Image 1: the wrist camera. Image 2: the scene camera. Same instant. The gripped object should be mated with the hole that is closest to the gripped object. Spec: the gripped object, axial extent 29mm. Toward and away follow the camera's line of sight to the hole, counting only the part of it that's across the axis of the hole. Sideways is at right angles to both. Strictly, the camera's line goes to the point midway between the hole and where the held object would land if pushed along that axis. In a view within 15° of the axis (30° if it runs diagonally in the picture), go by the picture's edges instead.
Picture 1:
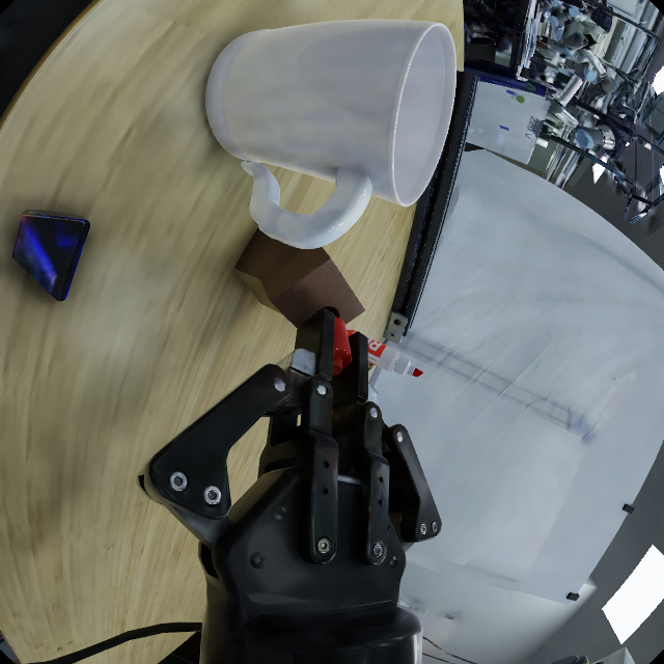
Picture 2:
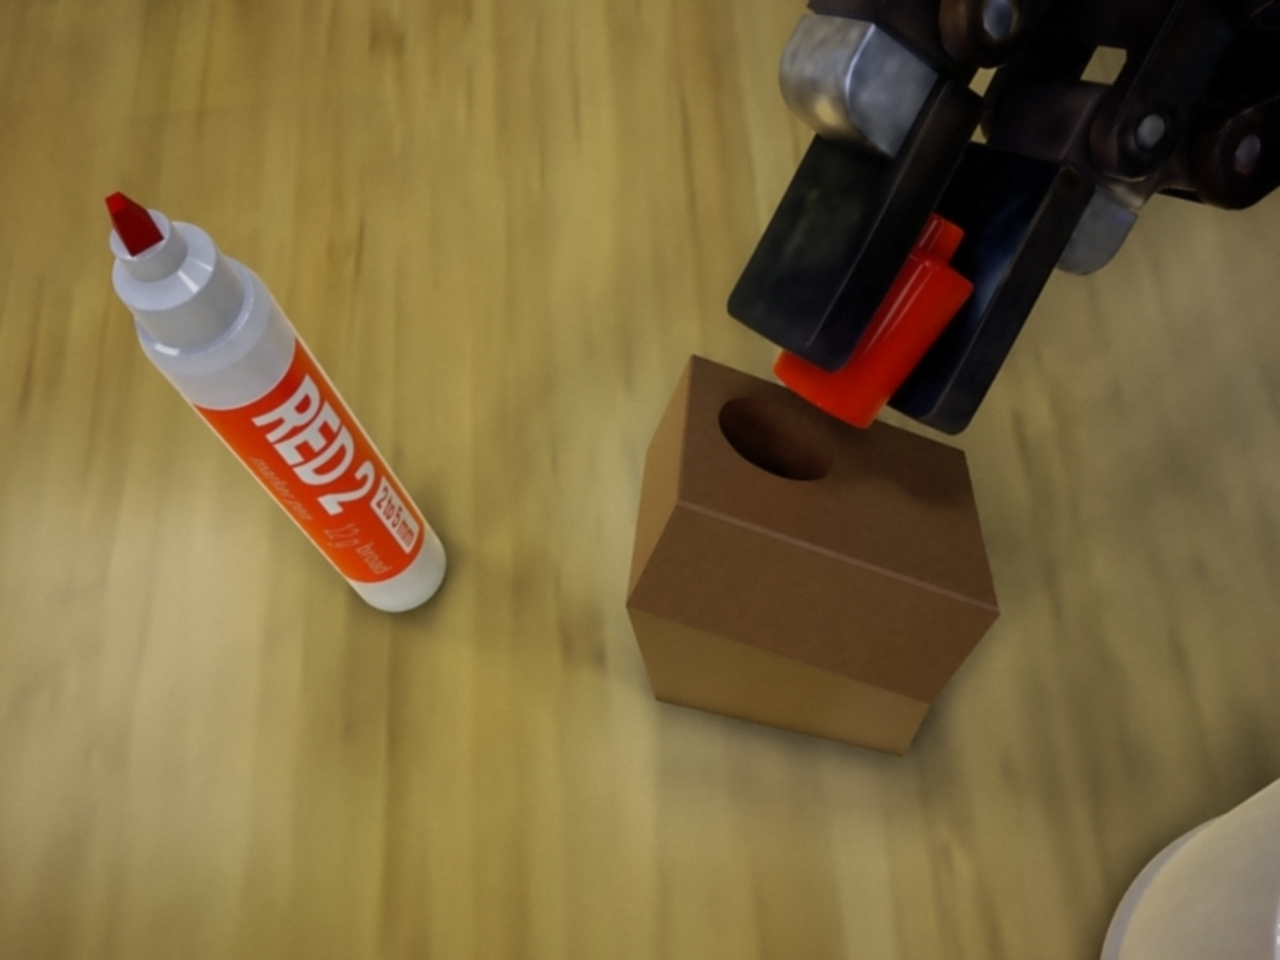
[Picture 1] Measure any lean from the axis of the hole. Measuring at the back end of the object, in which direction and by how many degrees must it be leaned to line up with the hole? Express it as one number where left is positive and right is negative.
-19°
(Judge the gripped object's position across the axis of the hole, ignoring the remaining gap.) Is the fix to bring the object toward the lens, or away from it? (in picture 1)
Away from the lens, 2 mm.
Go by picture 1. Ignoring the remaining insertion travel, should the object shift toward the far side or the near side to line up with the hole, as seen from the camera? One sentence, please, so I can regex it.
It should shift toward the far side.
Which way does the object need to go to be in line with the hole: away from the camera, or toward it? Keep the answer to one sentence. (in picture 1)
It needs to go away from the camera.
